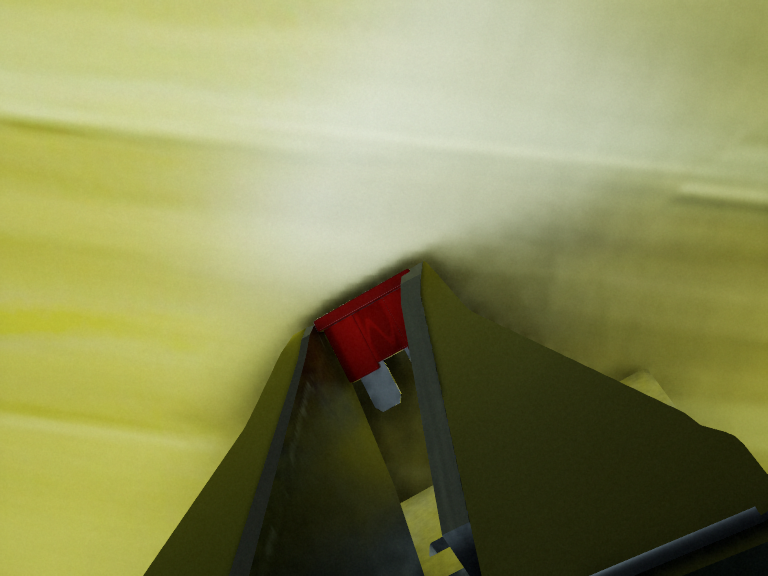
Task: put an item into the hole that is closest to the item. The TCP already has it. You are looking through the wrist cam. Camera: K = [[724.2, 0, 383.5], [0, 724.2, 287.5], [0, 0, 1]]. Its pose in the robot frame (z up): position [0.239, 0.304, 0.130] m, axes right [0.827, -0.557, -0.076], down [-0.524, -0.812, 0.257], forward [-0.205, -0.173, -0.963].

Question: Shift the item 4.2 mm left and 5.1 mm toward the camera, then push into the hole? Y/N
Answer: No. Tilt the item's tail end 8° left and 18° toward the camera, pivoting on its leading end. Then make that move, and guide it straight in.
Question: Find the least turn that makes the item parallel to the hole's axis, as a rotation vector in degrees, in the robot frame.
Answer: [19, 0, 3]
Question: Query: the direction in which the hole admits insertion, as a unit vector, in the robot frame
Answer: [0.00, -1.00, 0.00]
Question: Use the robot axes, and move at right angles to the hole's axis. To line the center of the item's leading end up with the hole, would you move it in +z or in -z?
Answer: +z
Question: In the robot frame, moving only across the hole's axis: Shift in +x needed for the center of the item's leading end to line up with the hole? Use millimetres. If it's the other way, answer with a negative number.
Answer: -2.6
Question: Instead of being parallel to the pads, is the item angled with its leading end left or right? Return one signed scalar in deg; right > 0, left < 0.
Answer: 2
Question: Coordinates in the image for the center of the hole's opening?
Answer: [476, 525]
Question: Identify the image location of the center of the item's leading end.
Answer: [415, 395]
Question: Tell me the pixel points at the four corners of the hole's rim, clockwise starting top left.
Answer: [429, 543], [523, 493], [526, 506], [429, 557]
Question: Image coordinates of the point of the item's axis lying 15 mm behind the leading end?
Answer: [374, 317]
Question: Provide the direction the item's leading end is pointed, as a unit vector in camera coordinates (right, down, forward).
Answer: [0.46, 0.88, -0.14]
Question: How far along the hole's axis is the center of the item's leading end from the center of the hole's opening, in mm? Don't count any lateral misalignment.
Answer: 23.3 mm
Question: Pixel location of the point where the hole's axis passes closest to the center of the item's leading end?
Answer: [400, 417]
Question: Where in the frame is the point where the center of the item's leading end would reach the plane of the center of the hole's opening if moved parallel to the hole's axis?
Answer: [487, 498]
